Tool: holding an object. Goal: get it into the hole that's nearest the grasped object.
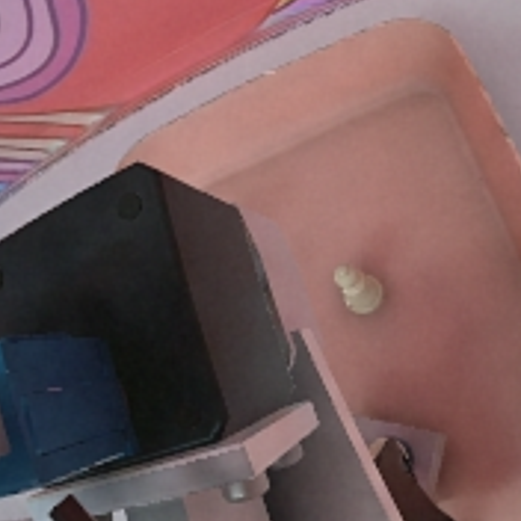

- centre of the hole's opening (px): [391, 458]
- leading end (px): [386, 458]
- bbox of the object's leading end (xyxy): [366, 437, 407, 477]
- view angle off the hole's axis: 14°
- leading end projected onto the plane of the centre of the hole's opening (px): [390, 458]
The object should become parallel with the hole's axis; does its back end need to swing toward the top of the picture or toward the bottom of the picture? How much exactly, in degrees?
Can't tell exactly from this view: probably between 55° up and 17° down. I'd look again from closer, or from another side.
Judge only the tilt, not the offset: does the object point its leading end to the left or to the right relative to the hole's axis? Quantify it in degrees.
Hard to tell from this view: somewhere between 53° left and 19° right. I'd look again from closer, or from another side.
